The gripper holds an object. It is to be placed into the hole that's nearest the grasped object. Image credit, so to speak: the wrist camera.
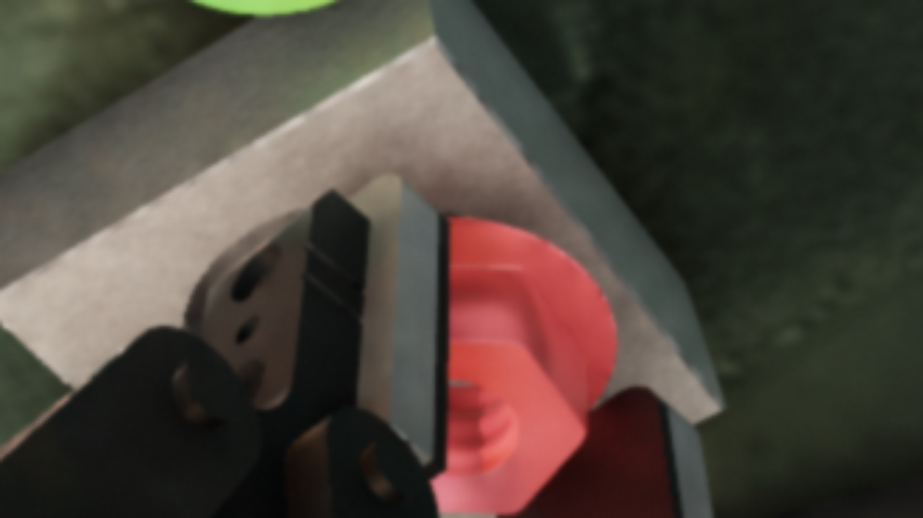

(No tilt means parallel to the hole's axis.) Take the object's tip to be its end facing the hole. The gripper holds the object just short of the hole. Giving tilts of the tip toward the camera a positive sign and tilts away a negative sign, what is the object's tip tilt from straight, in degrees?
-1.6°
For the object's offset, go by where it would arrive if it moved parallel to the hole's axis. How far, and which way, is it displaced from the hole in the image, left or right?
10.1 mm right
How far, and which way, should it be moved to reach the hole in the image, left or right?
10.1 mm left
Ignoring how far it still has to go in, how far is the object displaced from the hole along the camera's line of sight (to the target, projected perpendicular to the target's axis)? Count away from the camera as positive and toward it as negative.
-6.5 mm
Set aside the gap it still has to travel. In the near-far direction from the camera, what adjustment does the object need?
Move it farther from the camera.
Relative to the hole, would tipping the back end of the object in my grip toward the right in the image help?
Yes
